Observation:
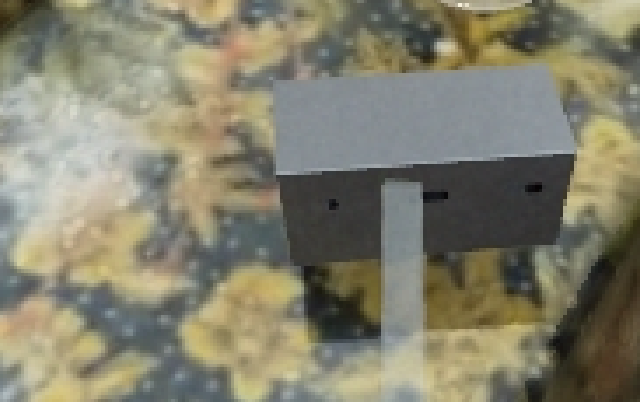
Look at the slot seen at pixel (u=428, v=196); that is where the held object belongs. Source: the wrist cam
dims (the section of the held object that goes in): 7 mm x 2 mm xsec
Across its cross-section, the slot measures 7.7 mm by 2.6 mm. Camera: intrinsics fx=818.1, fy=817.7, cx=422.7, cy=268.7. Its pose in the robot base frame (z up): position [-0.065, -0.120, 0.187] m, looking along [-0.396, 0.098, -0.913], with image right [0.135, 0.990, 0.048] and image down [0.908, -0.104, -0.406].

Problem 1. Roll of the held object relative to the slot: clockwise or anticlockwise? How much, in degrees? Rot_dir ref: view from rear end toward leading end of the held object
Unclear from this view: probably between 19° clockwise and 13° anticlockwise. A closer look or another angle would help.
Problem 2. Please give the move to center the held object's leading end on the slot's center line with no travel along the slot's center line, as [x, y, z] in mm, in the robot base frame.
[1.9, 5.1, -7.0]
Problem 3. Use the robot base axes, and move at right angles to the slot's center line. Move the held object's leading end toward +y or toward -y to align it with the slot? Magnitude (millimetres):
+y, 5.1 mm
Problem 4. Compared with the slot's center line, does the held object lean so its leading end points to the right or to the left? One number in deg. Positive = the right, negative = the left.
7
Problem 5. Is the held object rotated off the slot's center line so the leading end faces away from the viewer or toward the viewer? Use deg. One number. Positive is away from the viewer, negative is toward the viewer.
-9
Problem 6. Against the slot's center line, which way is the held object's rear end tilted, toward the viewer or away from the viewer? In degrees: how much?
Away, 9°
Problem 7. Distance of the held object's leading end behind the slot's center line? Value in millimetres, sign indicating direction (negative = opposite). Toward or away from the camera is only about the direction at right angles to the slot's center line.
-7.8
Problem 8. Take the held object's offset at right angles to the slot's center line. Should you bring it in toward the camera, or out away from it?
Out away from it
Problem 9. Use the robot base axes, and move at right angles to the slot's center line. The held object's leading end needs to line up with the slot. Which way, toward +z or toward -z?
-z
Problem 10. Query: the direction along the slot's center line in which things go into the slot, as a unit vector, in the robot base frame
[-0.97, 0.02, -0.26]
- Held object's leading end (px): (402, 182)
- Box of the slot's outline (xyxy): [408, 190, 448, 202]
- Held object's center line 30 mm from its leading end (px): (403, 338)
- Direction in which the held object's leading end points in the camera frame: [-0.02, -0.88, 0.48]
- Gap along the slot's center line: 2.9 mm
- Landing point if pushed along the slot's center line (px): (400, 171)
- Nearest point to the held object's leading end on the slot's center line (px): (430, 208)
